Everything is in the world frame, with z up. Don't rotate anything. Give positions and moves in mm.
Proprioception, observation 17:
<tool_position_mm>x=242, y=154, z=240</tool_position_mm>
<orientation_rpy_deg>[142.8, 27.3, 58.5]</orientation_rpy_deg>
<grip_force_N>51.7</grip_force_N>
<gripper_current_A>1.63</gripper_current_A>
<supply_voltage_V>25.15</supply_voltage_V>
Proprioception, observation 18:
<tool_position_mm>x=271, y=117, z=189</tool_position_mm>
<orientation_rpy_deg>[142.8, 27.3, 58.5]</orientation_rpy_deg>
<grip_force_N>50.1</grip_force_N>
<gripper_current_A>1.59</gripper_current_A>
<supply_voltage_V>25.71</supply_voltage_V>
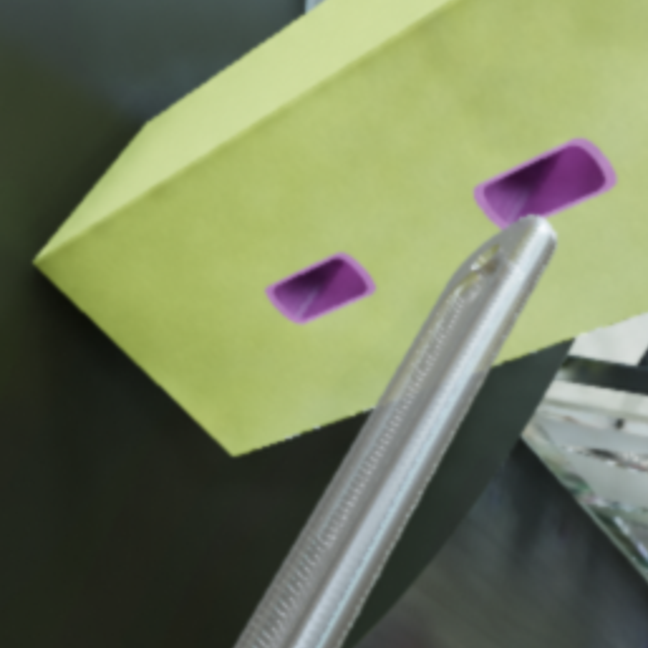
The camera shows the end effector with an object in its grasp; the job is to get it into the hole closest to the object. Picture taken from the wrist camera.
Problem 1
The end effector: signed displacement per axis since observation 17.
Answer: x=29, y=-37, z=-51
